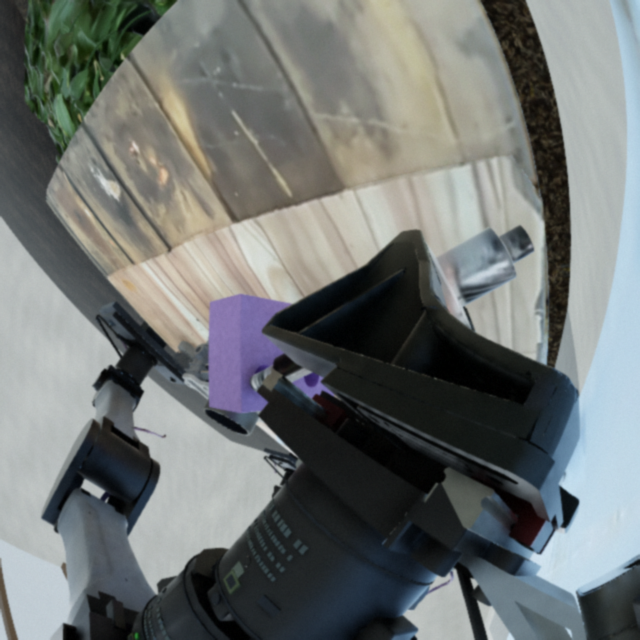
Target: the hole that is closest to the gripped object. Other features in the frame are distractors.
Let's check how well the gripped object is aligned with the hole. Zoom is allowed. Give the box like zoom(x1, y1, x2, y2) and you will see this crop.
zoom(210, 340, 310, 440)
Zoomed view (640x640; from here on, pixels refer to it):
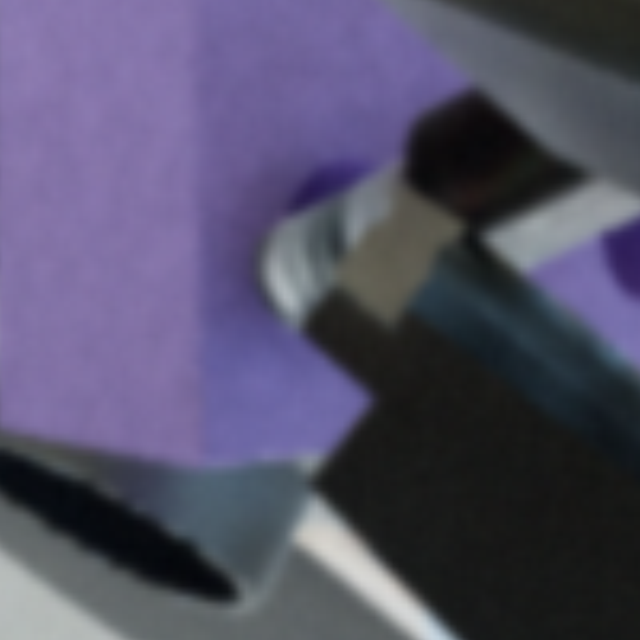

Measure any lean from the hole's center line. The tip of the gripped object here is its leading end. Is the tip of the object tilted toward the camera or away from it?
toward

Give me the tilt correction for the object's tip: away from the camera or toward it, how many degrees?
Away from the camera, 5°

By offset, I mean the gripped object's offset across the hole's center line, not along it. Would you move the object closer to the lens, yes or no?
No

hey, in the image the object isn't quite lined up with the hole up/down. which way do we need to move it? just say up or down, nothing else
up

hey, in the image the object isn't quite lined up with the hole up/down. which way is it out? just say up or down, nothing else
down

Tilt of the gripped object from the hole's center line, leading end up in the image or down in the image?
Down

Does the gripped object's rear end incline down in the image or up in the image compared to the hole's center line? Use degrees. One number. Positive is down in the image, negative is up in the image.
-22
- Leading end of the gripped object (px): [294, 280]
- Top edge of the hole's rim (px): [354, 156]
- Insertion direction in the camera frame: [-0.78, 0.10, 0.61]
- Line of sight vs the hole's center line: 42°
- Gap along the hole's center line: 2.8 mm
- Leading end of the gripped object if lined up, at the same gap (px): [369, 245]
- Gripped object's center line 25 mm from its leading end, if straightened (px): [477, 291]
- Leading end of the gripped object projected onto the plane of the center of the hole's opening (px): [276, 279]
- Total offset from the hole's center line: 10.4 mm
